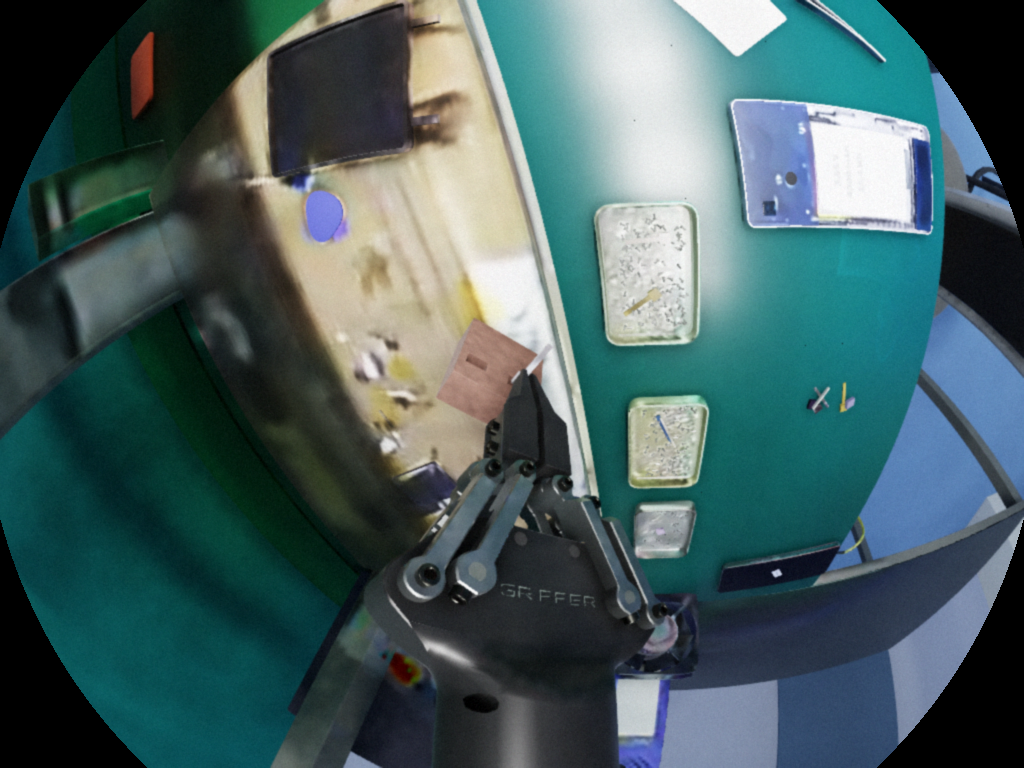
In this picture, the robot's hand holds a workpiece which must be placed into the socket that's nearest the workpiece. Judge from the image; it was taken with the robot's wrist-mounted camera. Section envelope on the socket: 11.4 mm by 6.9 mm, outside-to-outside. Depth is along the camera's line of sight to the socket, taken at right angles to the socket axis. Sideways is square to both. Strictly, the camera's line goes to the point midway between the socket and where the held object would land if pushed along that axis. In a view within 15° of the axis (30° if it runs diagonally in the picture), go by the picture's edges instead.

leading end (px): [517, 384]
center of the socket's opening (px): [517, 384]
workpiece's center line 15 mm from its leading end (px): [534, 364]
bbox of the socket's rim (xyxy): [507, 375, 527, 393]
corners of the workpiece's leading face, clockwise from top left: [511, 379], [523, 385], [523, 388], [511, 383]
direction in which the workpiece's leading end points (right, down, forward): [-0.54, 0.63, 0.56]
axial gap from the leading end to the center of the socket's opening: 4 mm
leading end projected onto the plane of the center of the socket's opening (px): [513, 389]
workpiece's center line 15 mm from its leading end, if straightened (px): [534, 364]
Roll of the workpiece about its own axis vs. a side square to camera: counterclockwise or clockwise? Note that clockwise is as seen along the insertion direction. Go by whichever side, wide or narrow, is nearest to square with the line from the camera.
counterclockwise
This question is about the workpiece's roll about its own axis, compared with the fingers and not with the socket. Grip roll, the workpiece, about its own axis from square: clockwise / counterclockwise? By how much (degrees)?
Hard to tell from this view: somewhere between 24 degrees clockwise and 7 degrees counterclockwise. A closer look or another angle would help.
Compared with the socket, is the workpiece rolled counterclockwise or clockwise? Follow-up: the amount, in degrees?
Unclear from this view: somewhere between 9 degrees clockwise and 22 degrees counterclockwise. A closer look or another angle would help.
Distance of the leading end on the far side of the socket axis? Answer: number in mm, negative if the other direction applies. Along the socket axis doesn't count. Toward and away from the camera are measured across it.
-5
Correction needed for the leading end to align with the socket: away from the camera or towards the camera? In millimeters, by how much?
5 mm away
